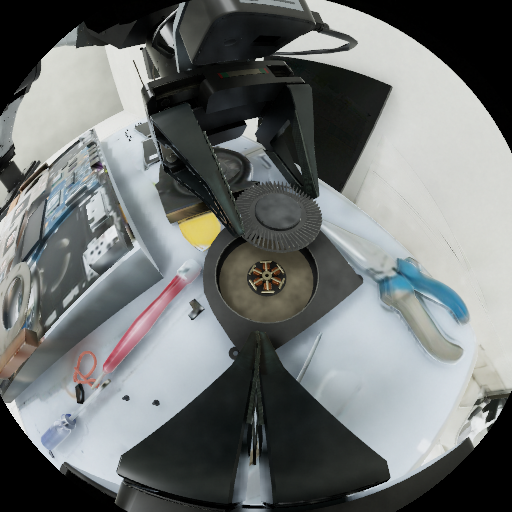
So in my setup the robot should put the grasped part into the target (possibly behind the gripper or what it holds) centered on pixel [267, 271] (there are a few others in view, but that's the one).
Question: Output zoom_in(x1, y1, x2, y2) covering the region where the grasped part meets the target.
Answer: zoom_in(130, 130, 370, 370)
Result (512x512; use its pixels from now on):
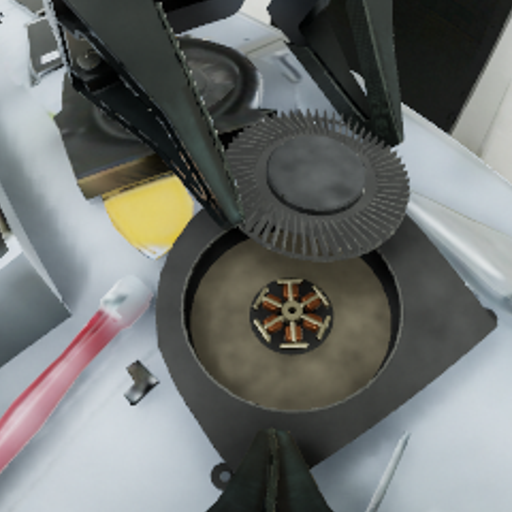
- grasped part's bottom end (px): (315, 179)
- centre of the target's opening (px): (293, 300)
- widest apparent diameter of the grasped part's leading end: 187 px
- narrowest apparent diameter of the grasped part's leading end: 142 px
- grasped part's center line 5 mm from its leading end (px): (317, 169)
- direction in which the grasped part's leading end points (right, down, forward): [-0.01, 0.49, 0.87]
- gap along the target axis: 5.5 mm
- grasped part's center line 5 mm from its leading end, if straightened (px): (316, 169)
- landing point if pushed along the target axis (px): (314, 191)
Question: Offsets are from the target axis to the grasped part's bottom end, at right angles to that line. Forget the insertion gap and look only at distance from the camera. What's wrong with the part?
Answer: Too far from the camera.
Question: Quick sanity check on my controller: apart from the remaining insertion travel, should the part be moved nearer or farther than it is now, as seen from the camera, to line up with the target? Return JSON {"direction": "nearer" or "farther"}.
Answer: {"direction": "nearer"}
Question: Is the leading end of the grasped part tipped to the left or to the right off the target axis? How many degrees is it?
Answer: left, 1°
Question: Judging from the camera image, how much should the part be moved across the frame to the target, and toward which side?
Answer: 2.6 mm toward the left
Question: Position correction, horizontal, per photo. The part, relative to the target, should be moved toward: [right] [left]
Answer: Left
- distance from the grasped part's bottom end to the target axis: 39.7 mm
